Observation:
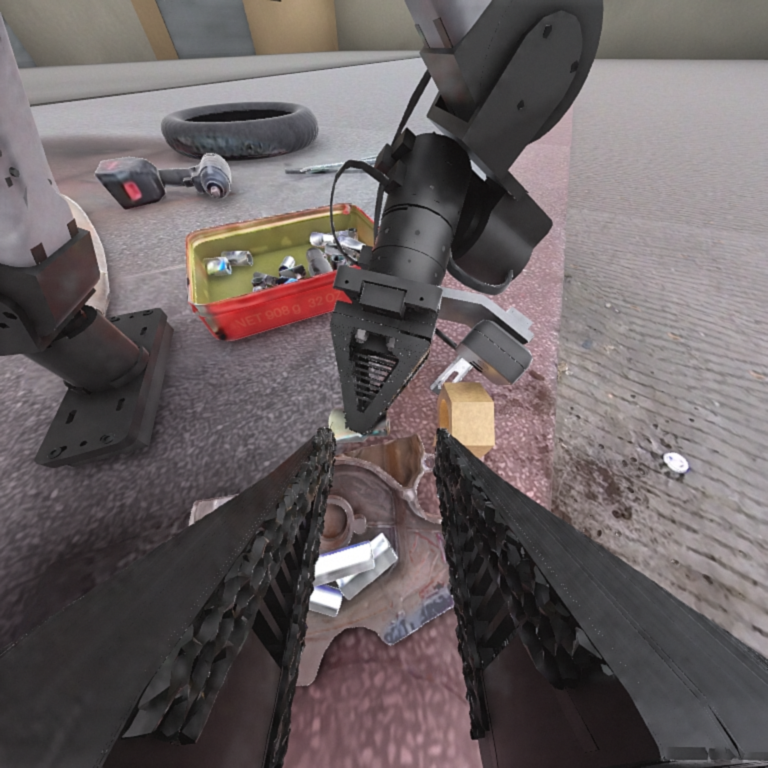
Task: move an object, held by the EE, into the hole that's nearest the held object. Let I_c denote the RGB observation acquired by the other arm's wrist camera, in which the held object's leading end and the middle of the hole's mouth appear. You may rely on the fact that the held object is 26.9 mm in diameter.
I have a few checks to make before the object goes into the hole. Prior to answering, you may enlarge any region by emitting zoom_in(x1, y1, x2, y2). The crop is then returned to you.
zoom_in(290, 330, 500, 540)
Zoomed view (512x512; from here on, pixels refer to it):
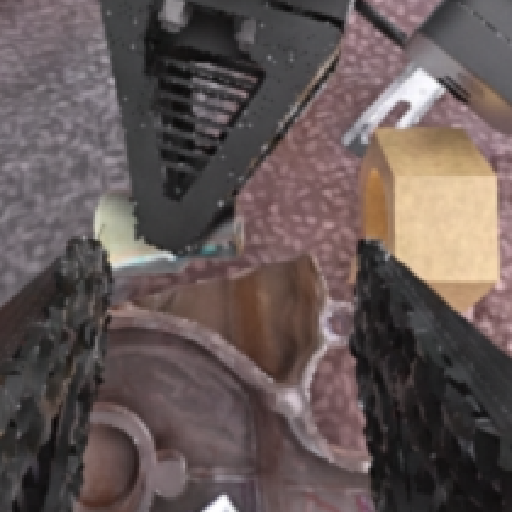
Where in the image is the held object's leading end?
(239, 227)
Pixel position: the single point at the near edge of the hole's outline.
(387, 219)
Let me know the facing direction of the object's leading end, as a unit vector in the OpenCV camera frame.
[0.99, -0.06, -0.16]
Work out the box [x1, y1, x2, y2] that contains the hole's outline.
[364, 169, 387, 271]
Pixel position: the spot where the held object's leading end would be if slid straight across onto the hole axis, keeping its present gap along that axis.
(239, 219)
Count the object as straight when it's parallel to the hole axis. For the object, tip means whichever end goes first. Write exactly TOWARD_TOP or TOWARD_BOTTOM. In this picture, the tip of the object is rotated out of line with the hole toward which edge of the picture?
TOWARD_TOP
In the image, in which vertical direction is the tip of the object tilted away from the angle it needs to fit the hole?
Up
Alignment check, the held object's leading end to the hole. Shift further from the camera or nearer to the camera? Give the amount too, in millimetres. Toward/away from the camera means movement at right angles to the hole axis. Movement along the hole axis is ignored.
Unclear from this view: somewhere between 12.0 mm nearer and 3.0 mm further. I'd look again from closer, or from another side.
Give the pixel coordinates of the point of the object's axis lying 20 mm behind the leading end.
(177, 229)
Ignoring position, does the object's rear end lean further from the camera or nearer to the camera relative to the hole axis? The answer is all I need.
Further
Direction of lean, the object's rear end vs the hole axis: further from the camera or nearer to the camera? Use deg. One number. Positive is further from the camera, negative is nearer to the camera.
9
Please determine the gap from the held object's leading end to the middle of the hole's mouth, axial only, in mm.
42.5
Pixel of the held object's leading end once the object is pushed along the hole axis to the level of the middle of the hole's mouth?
(375, 226)
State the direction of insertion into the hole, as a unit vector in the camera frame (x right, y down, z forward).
[1.00, 0.00, -0.01]
